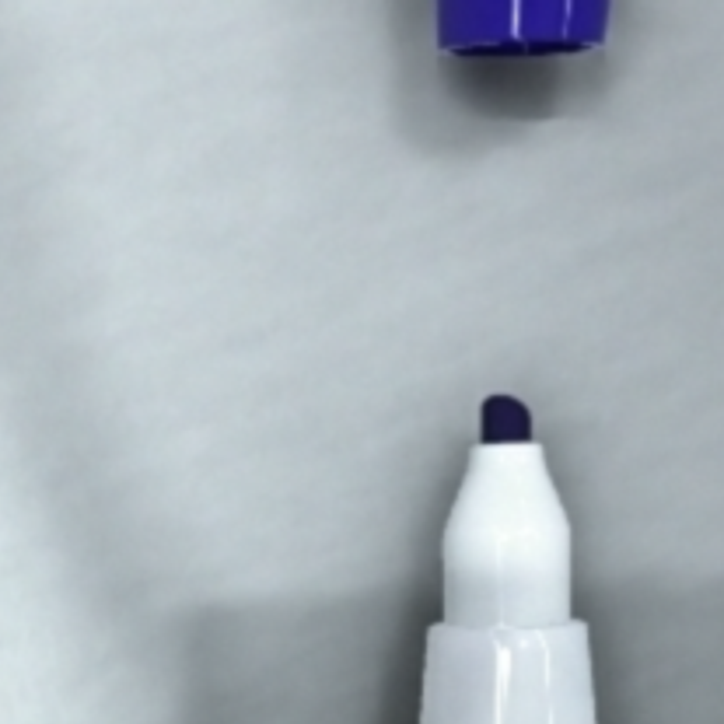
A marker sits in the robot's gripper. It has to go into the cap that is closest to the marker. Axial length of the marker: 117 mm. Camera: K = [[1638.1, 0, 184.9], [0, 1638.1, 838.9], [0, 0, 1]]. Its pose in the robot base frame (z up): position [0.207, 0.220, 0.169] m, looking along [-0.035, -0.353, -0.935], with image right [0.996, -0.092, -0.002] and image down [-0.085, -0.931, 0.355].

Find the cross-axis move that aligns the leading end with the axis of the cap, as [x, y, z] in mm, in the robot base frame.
[-0.3, 0.0, 1.6]
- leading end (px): (501, 394)
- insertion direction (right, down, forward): [-0.01, -0.94, -0.35]
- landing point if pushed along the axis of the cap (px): (519, 51)
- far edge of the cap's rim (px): (519, 55)
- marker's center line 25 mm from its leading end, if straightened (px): (488, 651)
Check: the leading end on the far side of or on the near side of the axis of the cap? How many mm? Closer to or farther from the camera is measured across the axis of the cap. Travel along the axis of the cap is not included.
Can't tell exactly from this view: somewhere between 10 mm to the near side and 4 mm to the far side. I'd look again from closer, or from another side.
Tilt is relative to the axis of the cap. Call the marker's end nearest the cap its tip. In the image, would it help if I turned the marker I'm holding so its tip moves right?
Yes
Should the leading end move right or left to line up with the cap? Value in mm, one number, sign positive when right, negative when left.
0
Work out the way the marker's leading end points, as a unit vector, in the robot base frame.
[0.05, 0.98, -0.19]
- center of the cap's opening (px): (519, 49)
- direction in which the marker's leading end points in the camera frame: [-0.04, -0.98, -0.17]
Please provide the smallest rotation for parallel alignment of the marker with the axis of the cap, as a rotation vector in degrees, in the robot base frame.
[11, -1, -1]
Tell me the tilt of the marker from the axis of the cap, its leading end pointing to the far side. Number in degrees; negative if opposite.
10
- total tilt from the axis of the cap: 11°
